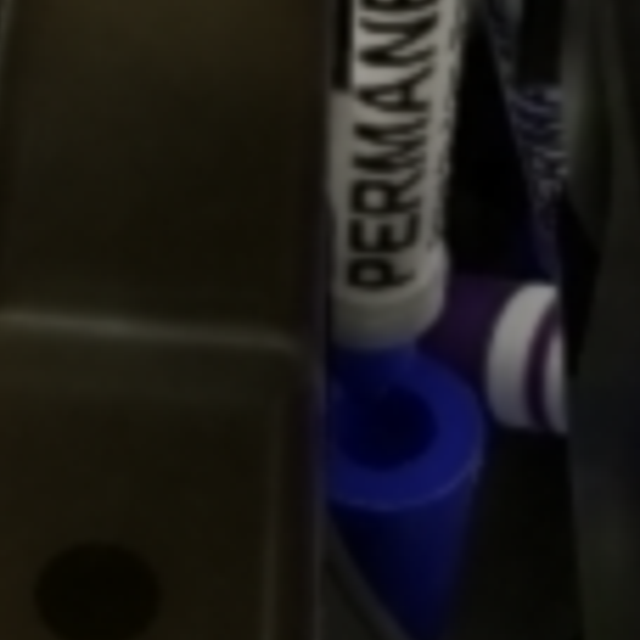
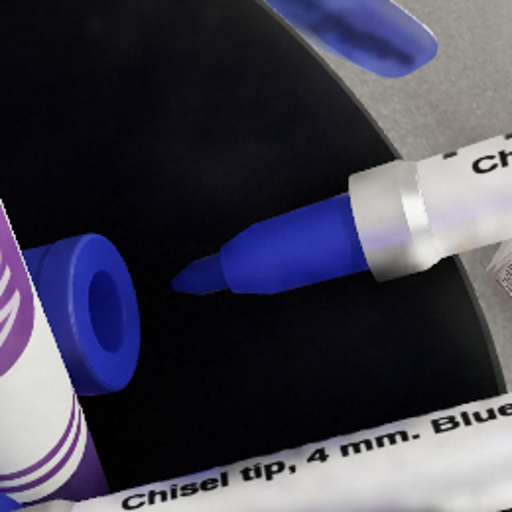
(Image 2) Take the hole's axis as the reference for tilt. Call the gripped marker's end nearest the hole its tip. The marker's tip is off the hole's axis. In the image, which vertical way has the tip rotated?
Down
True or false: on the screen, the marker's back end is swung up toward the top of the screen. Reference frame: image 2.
True
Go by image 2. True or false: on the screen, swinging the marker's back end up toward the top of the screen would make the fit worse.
True
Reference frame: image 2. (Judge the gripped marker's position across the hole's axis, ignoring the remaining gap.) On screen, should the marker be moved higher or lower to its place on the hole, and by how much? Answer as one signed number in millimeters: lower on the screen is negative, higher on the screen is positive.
-1.8 mm
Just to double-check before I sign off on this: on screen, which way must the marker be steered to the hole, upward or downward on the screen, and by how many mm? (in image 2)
Downward, 1.8 mm
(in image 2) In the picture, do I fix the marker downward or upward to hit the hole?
Fix it downward in the picture.
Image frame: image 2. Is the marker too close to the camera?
No.
